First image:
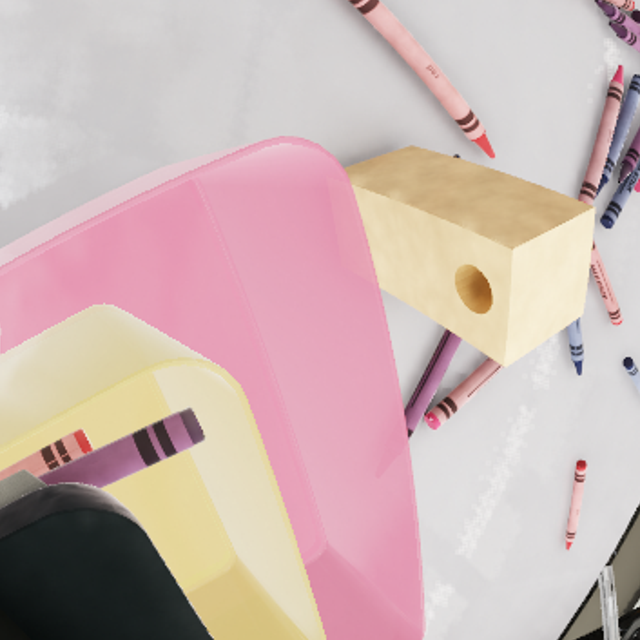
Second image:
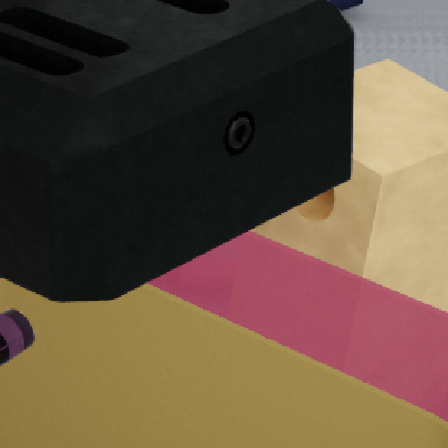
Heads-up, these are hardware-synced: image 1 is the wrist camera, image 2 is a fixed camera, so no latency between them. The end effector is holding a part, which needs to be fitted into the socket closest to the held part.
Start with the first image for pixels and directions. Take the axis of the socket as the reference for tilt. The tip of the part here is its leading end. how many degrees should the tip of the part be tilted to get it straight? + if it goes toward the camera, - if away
-9°

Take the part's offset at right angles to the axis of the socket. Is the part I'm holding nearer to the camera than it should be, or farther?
It's farther than it should be.

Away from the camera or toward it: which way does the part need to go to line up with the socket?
toward

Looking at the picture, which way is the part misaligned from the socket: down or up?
Up

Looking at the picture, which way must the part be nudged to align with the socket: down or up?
Down
